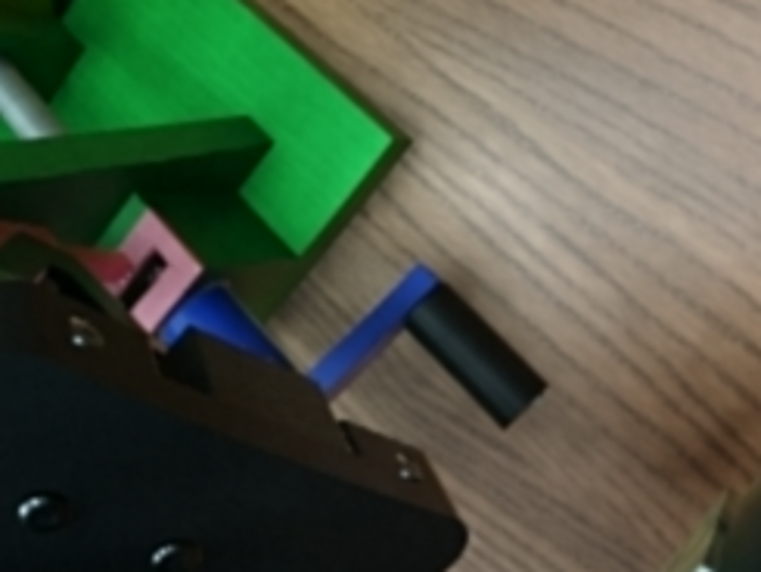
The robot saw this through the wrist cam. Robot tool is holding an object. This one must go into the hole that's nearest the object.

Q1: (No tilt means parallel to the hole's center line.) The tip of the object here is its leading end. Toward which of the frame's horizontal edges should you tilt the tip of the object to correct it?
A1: Toward the top edge

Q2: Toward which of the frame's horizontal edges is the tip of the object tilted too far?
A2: Toward the bottom edge

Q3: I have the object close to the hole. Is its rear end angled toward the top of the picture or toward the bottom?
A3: Top
